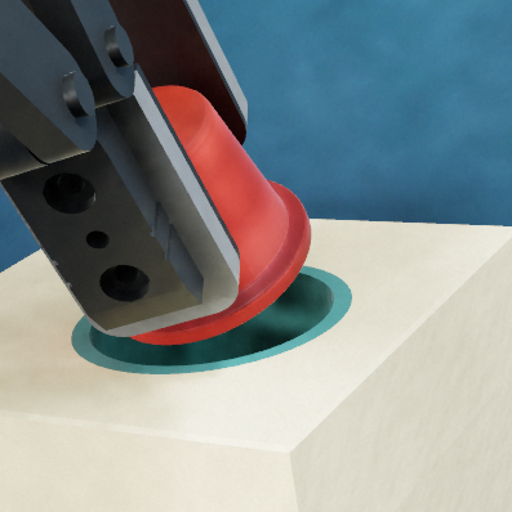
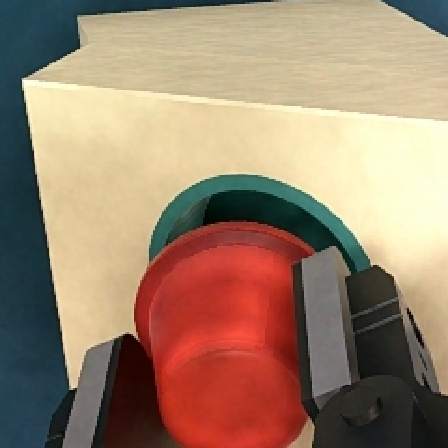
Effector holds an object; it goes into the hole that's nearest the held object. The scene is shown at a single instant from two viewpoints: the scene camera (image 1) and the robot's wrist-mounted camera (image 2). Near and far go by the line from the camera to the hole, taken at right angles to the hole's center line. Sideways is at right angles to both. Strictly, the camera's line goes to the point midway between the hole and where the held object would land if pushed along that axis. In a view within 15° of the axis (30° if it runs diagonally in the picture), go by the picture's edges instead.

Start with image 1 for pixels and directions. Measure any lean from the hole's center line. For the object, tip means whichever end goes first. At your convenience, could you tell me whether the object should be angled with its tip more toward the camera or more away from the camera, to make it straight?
Toward
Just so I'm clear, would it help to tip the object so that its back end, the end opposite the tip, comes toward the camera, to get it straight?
No
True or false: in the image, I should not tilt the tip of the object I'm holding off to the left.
False
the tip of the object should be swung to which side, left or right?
left
